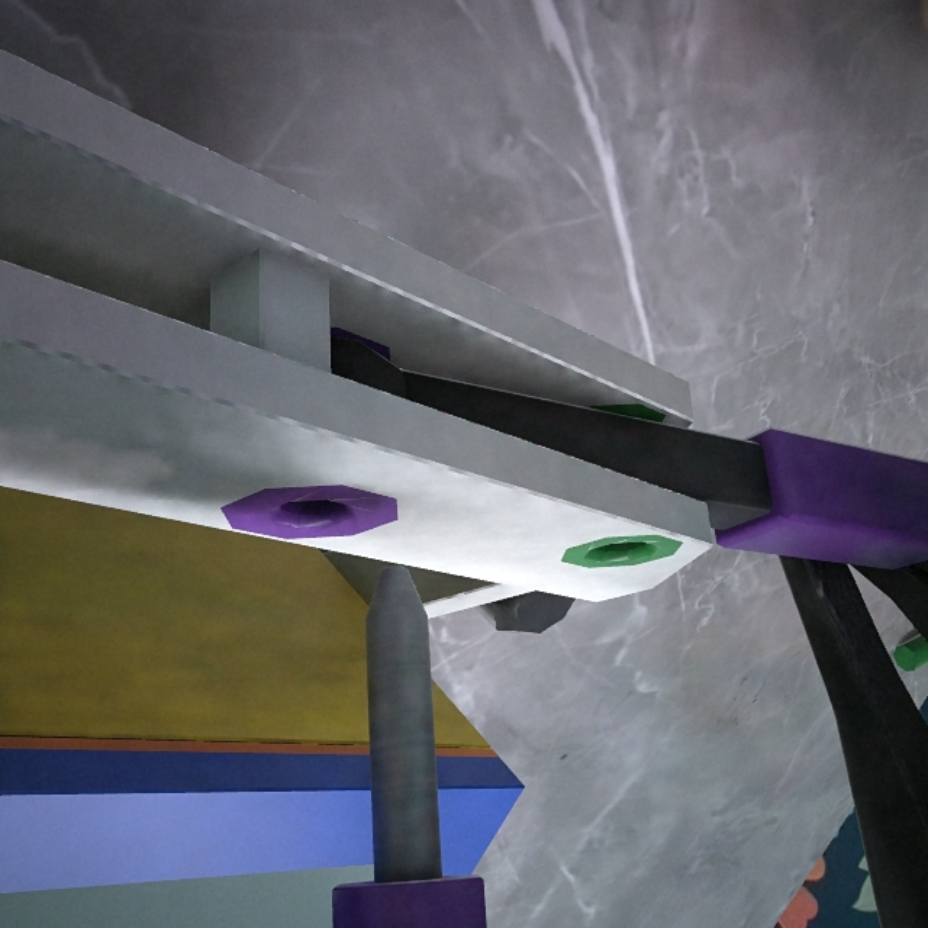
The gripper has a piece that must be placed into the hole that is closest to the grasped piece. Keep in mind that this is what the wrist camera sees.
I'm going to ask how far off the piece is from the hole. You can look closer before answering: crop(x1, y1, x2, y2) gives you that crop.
crop(280, 370, 780, 870)
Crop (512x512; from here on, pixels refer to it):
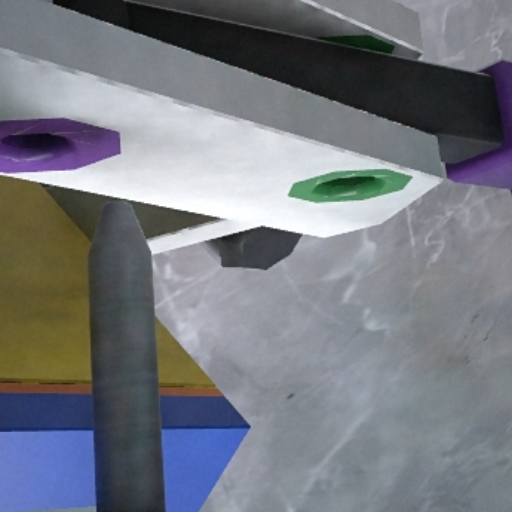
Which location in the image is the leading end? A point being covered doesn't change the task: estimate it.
(117, 202)
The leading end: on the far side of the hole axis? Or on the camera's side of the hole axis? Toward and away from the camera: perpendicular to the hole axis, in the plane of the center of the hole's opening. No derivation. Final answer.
Camera's side
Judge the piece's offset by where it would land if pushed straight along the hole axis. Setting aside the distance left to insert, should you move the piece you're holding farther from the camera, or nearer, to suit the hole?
Farther
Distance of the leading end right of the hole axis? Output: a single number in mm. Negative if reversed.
8
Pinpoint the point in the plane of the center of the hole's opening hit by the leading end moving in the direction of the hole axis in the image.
(114, 136)
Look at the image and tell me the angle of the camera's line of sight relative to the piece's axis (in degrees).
76
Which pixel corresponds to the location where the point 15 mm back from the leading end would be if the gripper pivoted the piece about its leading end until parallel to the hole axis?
(124, 365)
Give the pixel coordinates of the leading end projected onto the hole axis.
(34, 212)
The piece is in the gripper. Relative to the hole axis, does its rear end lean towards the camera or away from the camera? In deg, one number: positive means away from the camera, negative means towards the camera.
1
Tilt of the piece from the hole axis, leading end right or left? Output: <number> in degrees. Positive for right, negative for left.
0
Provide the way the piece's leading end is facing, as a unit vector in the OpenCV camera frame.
[-0.06, -0.94, 0.33]
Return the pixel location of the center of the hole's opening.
(33, 147)
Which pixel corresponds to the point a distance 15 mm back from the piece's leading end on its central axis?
(124, 365)
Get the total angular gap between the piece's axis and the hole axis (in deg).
1
